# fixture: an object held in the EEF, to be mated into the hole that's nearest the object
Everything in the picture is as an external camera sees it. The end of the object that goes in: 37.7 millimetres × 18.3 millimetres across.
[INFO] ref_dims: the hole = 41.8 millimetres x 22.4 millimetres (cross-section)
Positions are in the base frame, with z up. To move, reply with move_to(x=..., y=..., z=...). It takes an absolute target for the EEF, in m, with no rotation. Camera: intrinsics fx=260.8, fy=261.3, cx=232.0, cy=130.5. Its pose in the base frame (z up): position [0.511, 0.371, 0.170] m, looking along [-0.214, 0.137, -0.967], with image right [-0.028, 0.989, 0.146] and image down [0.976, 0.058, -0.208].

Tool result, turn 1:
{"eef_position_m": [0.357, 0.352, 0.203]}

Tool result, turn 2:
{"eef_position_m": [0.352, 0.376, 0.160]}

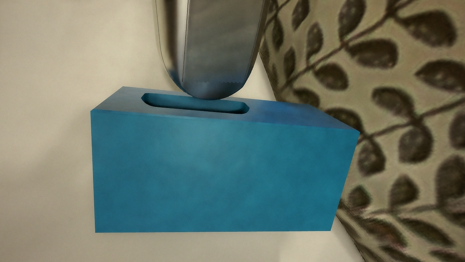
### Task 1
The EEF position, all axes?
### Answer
[0.352, 0.376, 0.160]
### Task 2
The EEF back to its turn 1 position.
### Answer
move_to(x=0.357, y=0.352, z=0.203)
